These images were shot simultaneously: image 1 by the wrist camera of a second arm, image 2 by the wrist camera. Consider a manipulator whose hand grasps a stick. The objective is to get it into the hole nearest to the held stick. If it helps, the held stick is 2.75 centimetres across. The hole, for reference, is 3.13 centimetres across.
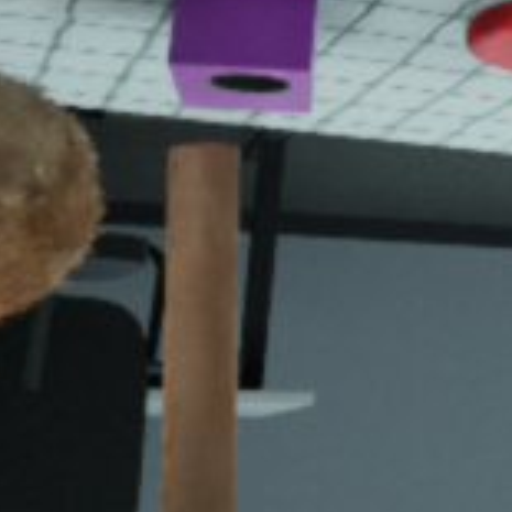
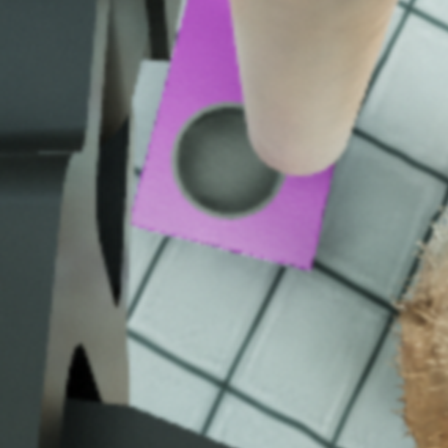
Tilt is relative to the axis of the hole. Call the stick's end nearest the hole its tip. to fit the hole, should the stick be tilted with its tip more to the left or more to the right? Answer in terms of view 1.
right

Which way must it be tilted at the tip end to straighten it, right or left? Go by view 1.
right

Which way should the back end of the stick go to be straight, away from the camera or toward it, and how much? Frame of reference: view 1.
Toward the camera, 3.3 degrees.

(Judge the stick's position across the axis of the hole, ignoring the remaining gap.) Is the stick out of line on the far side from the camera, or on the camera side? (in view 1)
On the far side from the camera, 12 mm.
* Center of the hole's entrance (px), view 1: (250,83)
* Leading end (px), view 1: (204,147)
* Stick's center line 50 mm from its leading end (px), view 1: (202,271)
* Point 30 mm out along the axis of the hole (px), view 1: (242,155)
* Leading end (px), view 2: (298,125)
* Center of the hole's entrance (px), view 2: (229,159)
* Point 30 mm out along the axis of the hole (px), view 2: (231,149)
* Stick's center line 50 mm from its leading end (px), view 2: (303,79)
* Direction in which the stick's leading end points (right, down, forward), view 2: [0.07, 0.31, 0.95]
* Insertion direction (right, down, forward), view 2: [0.00, 0.23, 0.97]
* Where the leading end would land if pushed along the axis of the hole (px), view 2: (290,136)
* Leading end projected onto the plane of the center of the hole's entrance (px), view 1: (210,87)

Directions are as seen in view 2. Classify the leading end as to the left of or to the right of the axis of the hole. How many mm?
Right, 18 mm

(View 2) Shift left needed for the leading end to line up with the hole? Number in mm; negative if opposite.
+18

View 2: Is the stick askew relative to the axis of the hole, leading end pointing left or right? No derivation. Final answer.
Right

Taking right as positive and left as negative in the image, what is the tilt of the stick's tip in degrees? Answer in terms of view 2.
3.9°

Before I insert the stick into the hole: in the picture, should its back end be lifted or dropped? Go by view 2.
Dropped

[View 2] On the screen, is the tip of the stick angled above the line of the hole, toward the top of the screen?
No
